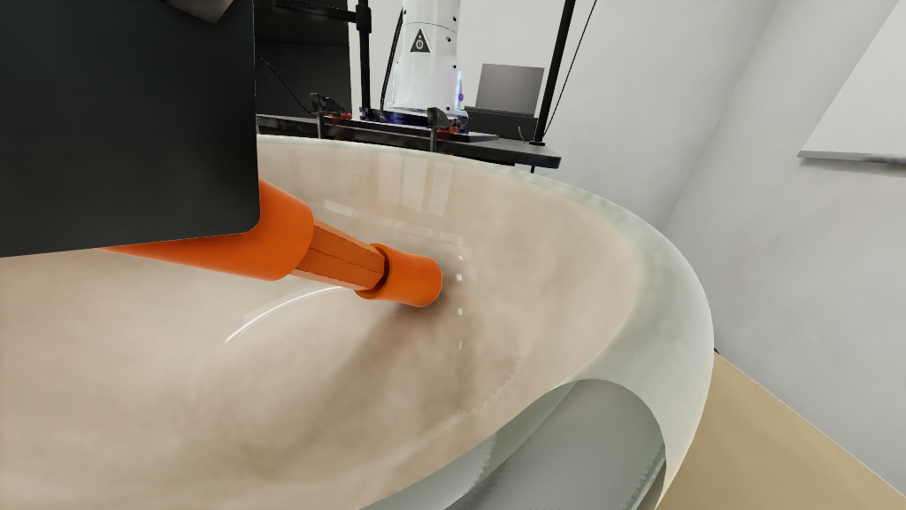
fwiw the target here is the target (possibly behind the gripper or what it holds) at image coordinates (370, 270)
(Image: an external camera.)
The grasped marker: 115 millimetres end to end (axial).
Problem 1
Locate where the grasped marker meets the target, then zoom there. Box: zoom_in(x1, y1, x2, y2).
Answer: zoom_in(230, 130, 440, 340)
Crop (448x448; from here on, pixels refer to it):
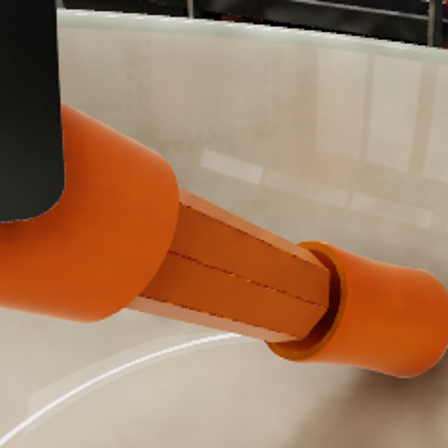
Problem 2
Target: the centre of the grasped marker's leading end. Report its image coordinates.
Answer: [291, 296]
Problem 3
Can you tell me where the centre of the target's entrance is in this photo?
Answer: [300, 299]
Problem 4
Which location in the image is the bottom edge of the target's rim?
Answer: [287, 352]
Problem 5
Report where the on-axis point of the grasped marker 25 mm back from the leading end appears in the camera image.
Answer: [126, 237]
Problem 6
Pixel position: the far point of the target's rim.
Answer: [265, 292]
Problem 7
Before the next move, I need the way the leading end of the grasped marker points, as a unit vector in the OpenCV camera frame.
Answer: [0.36, 0.28, 0.89]
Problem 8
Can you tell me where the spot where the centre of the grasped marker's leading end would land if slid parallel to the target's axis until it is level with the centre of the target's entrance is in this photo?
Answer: [300, 298]
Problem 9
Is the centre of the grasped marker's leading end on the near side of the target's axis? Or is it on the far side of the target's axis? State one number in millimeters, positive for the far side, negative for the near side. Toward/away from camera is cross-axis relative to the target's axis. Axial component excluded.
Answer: 0.0
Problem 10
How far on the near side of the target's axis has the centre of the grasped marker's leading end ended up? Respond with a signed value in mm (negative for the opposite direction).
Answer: 0.0
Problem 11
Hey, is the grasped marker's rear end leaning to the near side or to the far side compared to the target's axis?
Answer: Near side
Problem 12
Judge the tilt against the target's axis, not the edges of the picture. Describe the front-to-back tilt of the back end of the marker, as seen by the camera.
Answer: Leaning toward the camera
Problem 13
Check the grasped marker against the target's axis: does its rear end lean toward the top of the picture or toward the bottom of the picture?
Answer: Up
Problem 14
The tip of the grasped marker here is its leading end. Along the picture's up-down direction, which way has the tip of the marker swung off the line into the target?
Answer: Downward
